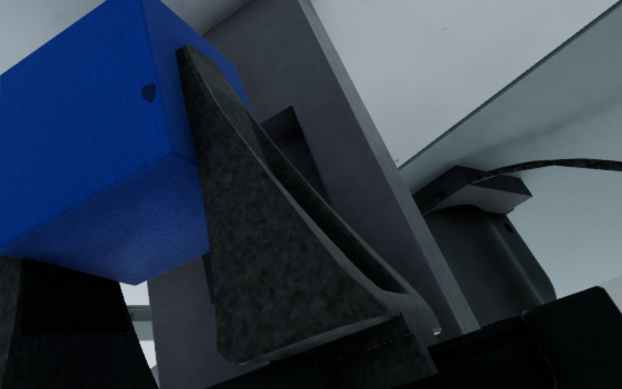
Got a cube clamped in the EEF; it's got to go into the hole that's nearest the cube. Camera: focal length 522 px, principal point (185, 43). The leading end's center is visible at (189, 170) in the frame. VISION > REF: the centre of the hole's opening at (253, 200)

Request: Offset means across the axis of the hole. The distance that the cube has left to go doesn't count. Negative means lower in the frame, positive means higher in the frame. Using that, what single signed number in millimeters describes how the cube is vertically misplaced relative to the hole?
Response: -0.6 mm
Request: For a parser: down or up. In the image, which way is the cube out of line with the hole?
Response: down
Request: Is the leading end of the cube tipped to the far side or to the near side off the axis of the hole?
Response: far side
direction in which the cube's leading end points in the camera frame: [0.56, 0.47, 0.68]
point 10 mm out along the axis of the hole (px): (236, 192)
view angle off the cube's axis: 39 degrees
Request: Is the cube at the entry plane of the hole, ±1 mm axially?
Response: no
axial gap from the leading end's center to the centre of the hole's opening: 34.5 mm
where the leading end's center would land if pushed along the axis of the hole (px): (253, 202)
